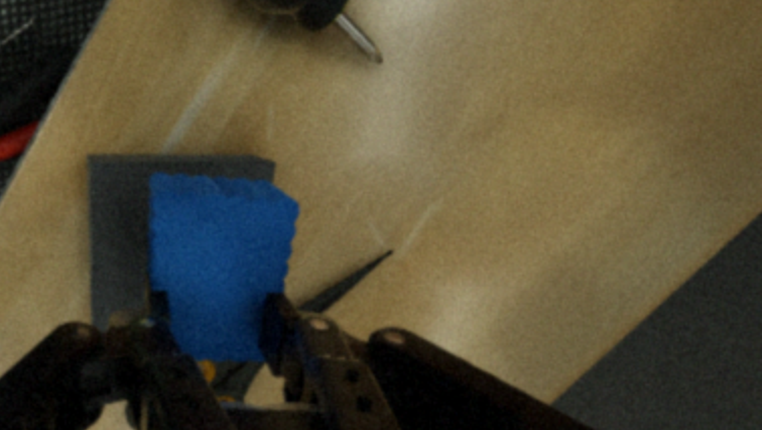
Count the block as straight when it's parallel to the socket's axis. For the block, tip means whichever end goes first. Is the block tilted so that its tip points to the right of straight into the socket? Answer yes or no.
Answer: yes

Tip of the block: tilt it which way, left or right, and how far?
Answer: 10° to the left

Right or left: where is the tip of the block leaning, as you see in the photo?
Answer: right

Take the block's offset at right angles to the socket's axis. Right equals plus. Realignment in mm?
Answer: 6 mm

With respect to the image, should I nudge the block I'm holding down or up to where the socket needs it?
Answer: down
